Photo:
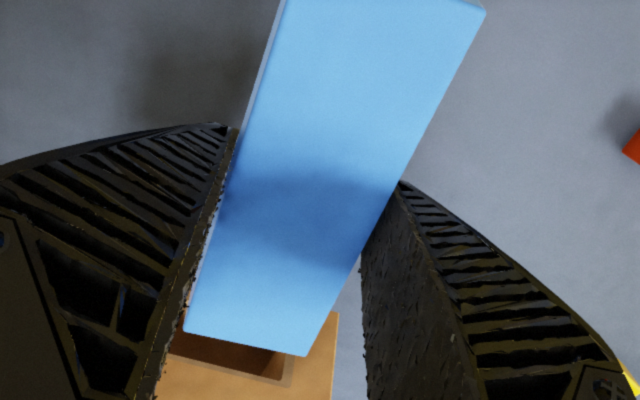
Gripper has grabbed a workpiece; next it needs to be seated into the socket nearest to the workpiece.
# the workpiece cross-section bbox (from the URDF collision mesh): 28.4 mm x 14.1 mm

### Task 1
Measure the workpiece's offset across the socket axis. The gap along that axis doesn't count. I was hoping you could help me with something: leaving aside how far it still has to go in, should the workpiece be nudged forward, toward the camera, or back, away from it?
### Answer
back
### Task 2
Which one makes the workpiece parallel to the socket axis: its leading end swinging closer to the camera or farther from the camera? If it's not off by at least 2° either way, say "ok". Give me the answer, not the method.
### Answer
farther
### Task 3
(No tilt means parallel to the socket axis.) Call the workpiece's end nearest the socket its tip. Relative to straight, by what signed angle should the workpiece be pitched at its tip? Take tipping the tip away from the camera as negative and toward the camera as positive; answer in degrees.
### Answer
-12°
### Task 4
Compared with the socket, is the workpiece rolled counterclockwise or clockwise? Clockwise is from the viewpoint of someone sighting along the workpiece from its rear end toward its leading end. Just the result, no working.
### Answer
counterclockwise
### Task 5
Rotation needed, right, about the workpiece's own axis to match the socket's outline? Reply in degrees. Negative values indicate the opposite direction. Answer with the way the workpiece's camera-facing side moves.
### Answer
-3
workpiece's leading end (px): (247, 321)
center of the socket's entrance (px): (230, 339)
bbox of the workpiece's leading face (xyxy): [181, 285, 306, 359]
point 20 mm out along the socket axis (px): (248, 301)
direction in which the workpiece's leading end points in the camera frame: [-0.33, 0.76, 0.56]
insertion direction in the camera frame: [-0.32, 0.62, 0.72]
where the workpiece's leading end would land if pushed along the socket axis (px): (229, 357)
